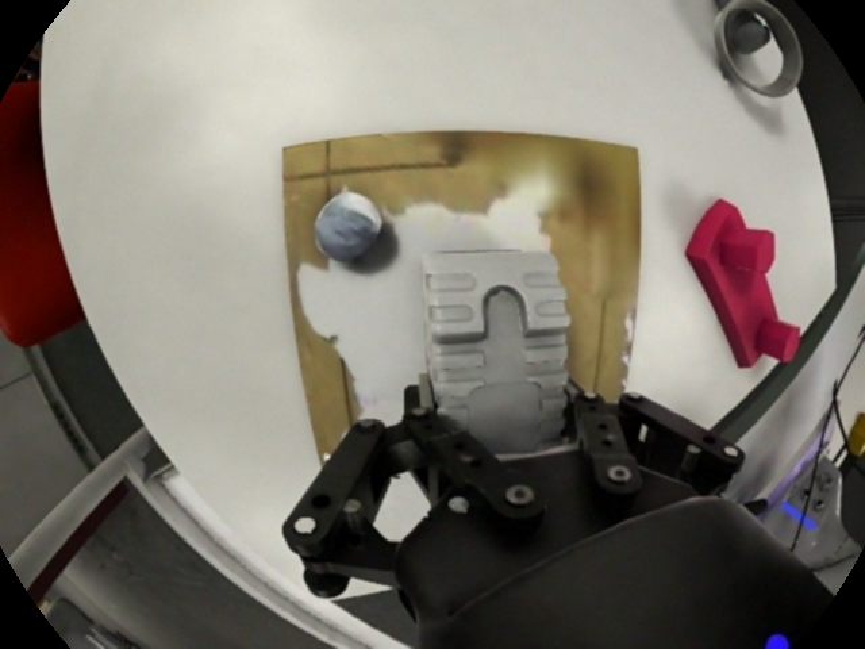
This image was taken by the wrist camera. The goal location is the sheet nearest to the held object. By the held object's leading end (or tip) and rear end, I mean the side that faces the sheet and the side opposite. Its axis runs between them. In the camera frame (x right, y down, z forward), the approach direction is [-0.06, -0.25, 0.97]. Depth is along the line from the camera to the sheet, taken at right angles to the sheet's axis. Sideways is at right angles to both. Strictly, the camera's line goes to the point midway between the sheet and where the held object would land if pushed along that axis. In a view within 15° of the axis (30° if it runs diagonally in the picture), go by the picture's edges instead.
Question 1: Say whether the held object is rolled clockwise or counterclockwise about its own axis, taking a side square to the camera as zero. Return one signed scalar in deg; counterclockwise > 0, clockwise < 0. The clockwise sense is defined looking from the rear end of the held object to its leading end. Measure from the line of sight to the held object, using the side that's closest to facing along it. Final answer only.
-23
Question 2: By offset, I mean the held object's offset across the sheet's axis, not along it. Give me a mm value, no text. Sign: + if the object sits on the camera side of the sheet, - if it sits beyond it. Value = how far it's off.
10.5
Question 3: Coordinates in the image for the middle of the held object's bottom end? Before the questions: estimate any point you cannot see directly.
(478, 380)
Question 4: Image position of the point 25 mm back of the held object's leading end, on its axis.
(487, 400)
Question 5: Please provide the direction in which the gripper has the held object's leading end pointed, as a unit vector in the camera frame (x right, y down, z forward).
[-0.06, -0.24, 0.97]
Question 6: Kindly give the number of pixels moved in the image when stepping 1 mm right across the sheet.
1.7
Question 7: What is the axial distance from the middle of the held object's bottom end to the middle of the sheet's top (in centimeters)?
1.00
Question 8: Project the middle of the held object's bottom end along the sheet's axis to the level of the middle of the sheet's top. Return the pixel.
(475, 373)
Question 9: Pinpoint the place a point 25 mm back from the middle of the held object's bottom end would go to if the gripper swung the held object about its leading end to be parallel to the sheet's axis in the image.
(487, 401)
